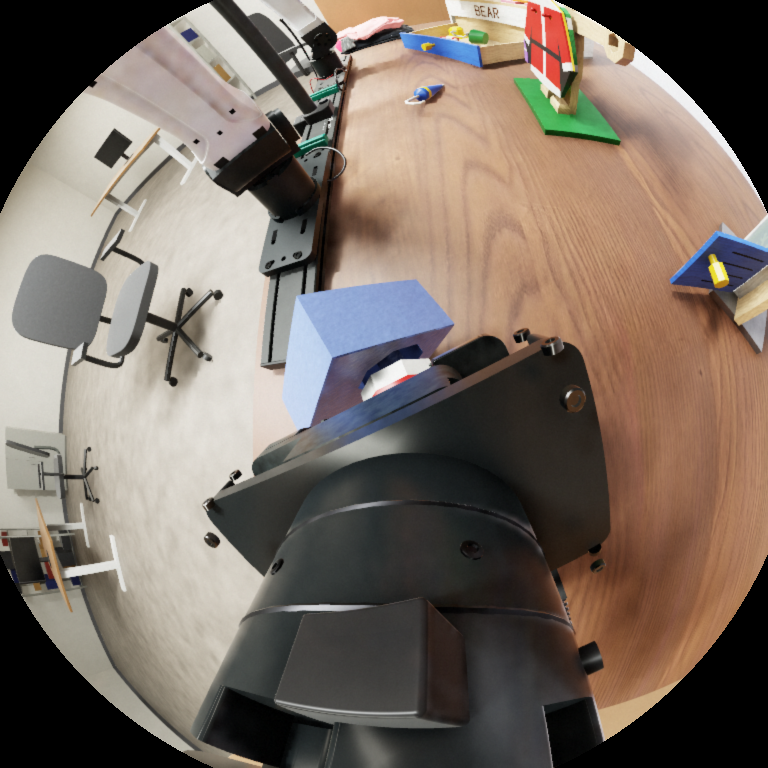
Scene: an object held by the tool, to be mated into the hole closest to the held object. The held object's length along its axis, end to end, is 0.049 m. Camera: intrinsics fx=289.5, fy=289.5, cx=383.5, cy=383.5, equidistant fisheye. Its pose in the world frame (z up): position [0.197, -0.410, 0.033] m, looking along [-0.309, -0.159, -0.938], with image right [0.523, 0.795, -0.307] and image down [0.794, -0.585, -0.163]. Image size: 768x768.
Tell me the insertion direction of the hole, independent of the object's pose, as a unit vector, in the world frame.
[-1.00, 0.00, 0.00]
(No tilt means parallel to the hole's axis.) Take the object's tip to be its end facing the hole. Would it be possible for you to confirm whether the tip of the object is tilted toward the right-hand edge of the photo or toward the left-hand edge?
It is tilted toward the right-hand edge.
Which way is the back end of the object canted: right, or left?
It's canted left.
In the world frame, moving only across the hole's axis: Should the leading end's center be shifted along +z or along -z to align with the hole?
-z
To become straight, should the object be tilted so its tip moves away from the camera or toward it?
It should be tilted so its tip moves toward the camera.
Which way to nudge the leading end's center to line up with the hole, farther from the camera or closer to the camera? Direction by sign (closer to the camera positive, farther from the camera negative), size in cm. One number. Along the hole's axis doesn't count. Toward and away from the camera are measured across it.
-1.0
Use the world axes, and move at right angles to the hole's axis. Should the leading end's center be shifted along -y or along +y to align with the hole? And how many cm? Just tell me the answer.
0.1 cm -y
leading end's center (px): (399, 381)
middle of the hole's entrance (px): (391, 369)
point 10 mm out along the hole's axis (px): (401, 383)
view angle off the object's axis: 63°
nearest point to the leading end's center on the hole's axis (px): (402, 385)
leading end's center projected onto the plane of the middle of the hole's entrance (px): (388, 364)
